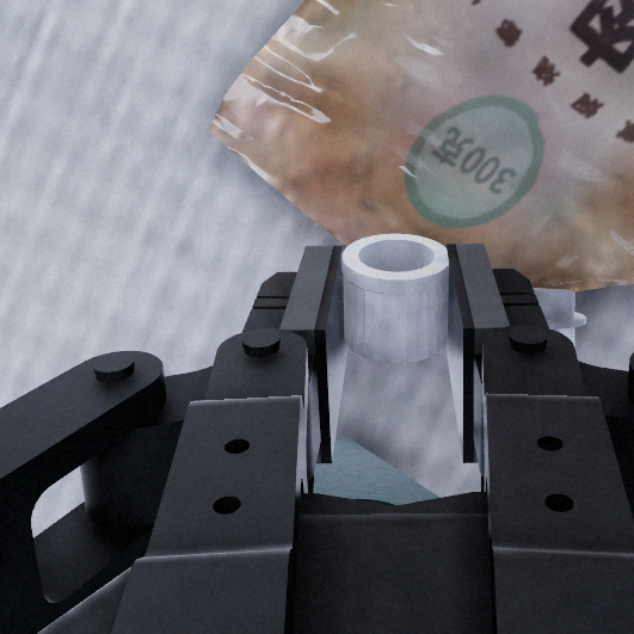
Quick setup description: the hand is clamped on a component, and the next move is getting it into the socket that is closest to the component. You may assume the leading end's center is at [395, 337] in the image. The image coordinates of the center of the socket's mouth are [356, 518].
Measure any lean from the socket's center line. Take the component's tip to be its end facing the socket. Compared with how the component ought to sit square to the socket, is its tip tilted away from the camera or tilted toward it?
Away from the camera

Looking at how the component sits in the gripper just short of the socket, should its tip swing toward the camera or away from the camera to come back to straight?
Its tip should swing 20° toward the camera.

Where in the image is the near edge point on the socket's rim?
[355, 542]

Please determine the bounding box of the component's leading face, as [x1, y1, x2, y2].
[344, 312, 447, 365]

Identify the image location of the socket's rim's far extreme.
[357, 498]

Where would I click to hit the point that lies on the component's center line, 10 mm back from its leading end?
[396, 288]

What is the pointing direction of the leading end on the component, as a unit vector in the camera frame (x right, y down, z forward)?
[0.00, 0.94, 0.35]

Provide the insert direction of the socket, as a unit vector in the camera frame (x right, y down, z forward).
[0.00, 1.00, 0.01]

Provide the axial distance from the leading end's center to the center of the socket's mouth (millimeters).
33.3

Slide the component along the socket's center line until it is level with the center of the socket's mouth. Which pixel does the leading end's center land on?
[394, 520]

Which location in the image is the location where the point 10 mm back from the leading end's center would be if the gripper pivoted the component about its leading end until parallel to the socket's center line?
[395, 282]
